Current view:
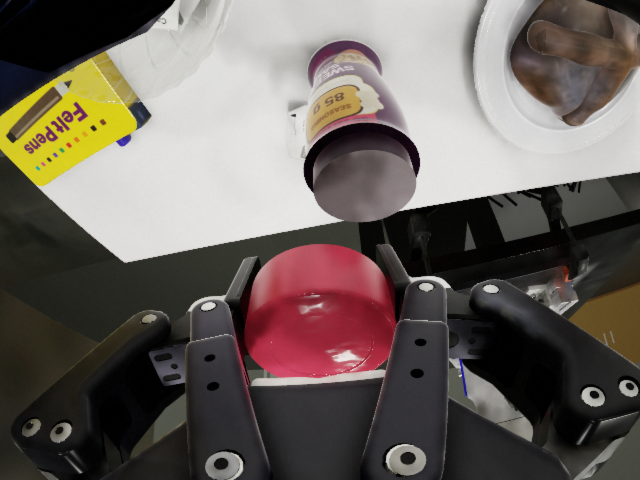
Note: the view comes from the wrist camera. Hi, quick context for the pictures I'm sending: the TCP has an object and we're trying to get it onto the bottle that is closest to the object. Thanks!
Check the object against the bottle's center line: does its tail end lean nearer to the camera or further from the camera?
nearer
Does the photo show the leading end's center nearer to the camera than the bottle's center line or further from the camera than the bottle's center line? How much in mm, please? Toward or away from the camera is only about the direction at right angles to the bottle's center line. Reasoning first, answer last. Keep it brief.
Leading end at (320, 299), bottle at (365, 190)
Gap along the axis ≈ 41.0 mm
Pushed straight on, it lands at (318, 212)
Its miss has a component of 17.9 px further from the camera
Scale that way ≈ 1.58 px/mm
Offset = 17.9 / 1.58 = 11.3 mm
=> further, 11.3 mm
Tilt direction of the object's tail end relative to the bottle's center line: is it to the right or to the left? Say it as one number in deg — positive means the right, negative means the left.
2
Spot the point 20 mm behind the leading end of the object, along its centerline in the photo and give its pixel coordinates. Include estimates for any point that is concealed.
(321, 343)
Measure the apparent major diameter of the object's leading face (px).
136 px
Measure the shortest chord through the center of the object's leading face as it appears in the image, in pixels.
98 px
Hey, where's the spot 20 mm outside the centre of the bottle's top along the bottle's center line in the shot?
(371, 230)
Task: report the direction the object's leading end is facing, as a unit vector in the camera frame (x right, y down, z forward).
[-0.02, -0.55, 0.83]
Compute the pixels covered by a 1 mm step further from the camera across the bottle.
1.7
